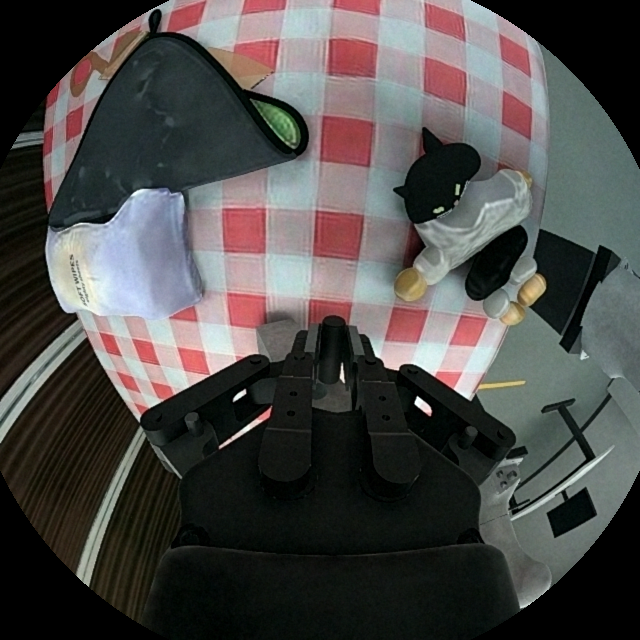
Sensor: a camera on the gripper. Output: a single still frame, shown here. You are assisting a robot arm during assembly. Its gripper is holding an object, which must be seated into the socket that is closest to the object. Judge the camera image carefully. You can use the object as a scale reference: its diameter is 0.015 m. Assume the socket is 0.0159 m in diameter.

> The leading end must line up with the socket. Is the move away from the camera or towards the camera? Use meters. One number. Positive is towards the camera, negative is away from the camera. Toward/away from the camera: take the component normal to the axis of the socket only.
0.0032
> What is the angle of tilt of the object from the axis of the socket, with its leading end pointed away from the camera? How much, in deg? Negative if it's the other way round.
-1.1
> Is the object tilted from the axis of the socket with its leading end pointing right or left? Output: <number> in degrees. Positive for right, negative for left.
-0.4
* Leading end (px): [328, 376]
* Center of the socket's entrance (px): [315, 390]
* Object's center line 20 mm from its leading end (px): [331, 352]
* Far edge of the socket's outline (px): [316, 382]
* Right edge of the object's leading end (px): [340, 377]
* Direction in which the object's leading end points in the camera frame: [-0.05, 0.86, 0.50]
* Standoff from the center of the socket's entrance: 0.0112 m
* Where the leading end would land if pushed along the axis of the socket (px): [327, 388]
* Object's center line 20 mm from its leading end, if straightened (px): [330, 353]
